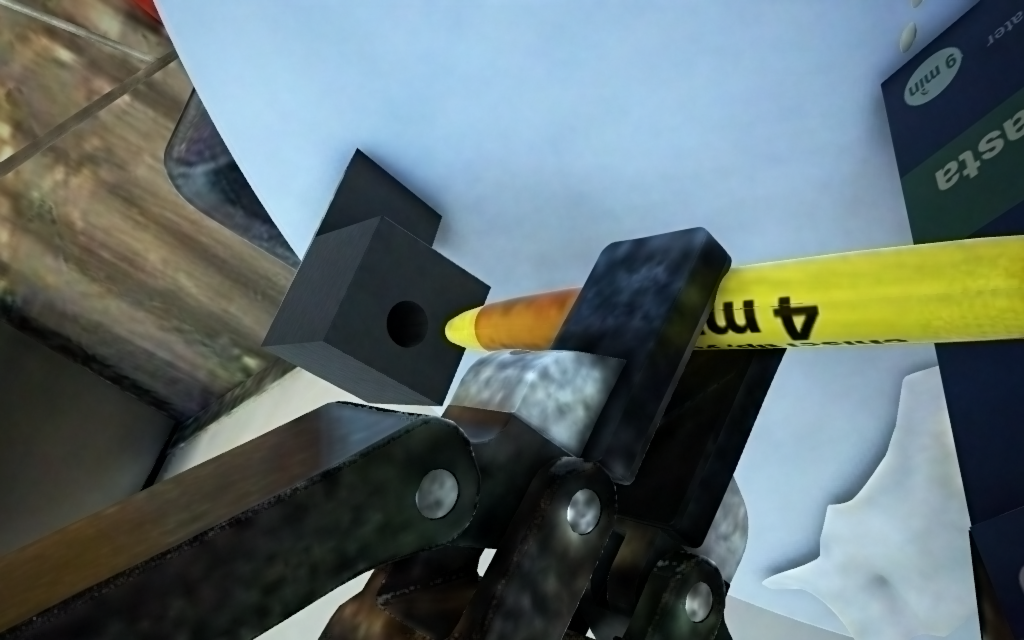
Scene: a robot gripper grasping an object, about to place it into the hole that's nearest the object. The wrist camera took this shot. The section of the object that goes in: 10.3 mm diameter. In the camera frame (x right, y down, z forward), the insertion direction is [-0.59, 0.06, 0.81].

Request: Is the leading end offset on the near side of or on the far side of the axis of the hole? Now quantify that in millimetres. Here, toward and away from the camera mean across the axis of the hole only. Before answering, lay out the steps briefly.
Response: Leading end at [454, 331], hole at [407, 324]
Gap along the axis ≈ 23.1 mm
Pushed straight in, it lands at [401, 335]
Its miss has a component of 7.6 px to the near side
Scale that way ≈ 3.75 px/mm
Offset = 7.6 / 3.75 = 2.0 mm
So: Near side, 2.0 mm
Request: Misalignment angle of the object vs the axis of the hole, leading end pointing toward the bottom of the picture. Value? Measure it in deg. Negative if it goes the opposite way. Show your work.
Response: Leading end at [454, 331]
50 mm back along its center line: [616, 317]
If it were straight, that would be at [616, 316]
The difference has a component of 0.8 px toward the bottom of the picture
At about 6.03 px/mm, that's 0.8 / 6.03 = 0.1 mm
Its tail end leans asin(0.1 / 50) = 0° that way
So: 0
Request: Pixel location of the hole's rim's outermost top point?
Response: [405, 300]
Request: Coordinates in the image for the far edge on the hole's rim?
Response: [428, 322]
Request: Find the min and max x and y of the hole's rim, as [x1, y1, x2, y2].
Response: [386, 300, 428, 347]
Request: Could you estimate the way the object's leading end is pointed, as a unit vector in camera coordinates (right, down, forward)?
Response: [-0.59, 0.06, 0.80]
